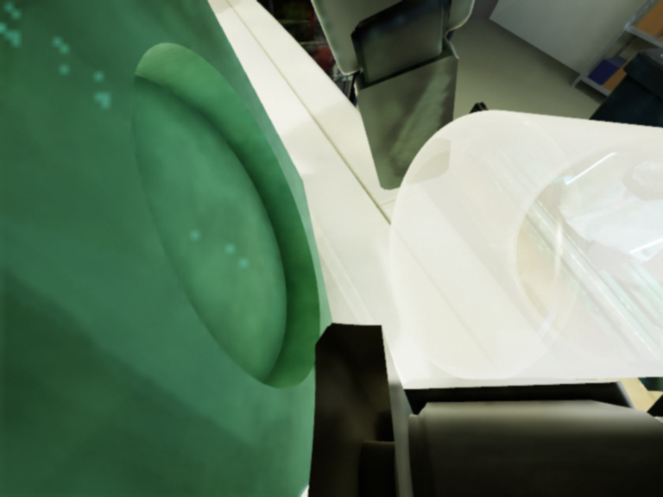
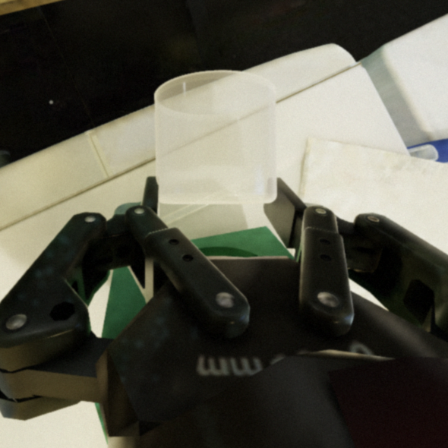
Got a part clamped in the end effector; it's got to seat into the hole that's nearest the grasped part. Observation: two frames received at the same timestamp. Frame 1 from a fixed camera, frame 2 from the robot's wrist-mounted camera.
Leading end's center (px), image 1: [430, 245]
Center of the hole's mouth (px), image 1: [272, 224]
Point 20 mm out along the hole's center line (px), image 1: [355, 197]
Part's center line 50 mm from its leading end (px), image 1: [590, 251]
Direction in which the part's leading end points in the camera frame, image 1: [-0.99, -0.03, -0.15]
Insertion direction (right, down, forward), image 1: [-0.95, 0.29, 0.12]
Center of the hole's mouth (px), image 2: [210, 282]
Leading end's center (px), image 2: [215, 203]
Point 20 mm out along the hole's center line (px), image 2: [205, 247]
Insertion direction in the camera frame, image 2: [0.15, 0.95, 0.29]
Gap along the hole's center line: 35.0 mm
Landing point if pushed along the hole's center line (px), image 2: [222, 261]
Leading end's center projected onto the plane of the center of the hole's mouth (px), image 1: [302, 282]
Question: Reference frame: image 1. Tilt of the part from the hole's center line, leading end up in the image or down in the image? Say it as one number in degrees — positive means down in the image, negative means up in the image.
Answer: -18.8
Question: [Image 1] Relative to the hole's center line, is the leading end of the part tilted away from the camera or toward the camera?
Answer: Toward
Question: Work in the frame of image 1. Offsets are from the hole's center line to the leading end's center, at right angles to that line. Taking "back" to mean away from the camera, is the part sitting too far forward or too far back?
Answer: too far back
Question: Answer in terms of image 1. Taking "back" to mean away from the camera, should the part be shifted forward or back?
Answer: forward
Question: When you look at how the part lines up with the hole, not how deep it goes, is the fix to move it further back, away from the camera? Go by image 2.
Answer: No
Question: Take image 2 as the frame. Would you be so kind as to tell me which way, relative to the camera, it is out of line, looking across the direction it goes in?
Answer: Away from the camera
